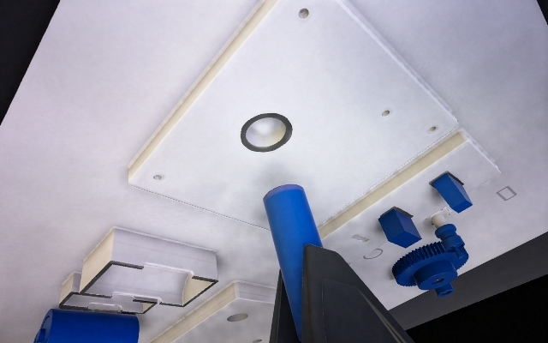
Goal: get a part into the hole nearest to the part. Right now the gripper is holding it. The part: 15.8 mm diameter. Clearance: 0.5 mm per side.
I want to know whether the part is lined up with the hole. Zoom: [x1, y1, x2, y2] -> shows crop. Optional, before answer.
[160, 70, 360, 270]
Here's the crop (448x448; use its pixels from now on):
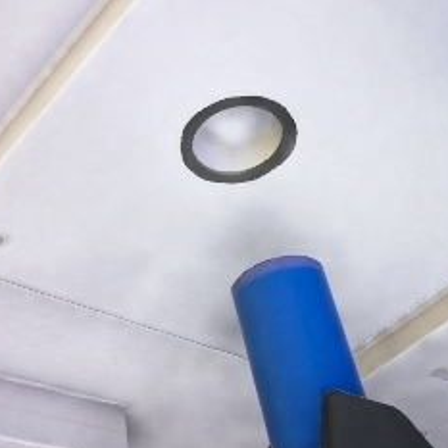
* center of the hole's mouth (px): (238, 142)
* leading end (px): (276, 279)
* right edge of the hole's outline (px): (283, 129)
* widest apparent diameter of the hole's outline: 93 px
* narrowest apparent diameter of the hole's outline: 67 px
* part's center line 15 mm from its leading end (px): (301, 362)
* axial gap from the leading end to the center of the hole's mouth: 29.7 mm
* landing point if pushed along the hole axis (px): (243, 155)
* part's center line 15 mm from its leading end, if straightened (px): (297, 355)
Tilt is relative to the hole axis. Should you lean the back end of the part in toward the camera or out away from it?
toward
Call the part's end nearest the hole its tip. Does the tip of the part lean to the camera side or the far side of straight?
It leans to the camera side, by 9°.
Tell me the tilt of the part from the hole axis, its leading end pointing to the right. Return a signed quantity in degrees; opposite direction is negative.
-1
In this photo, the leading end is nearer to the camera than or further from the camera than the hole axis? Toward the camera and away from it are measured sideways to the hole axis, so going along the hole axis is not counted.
further
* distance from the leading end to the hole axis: 3.8 mm
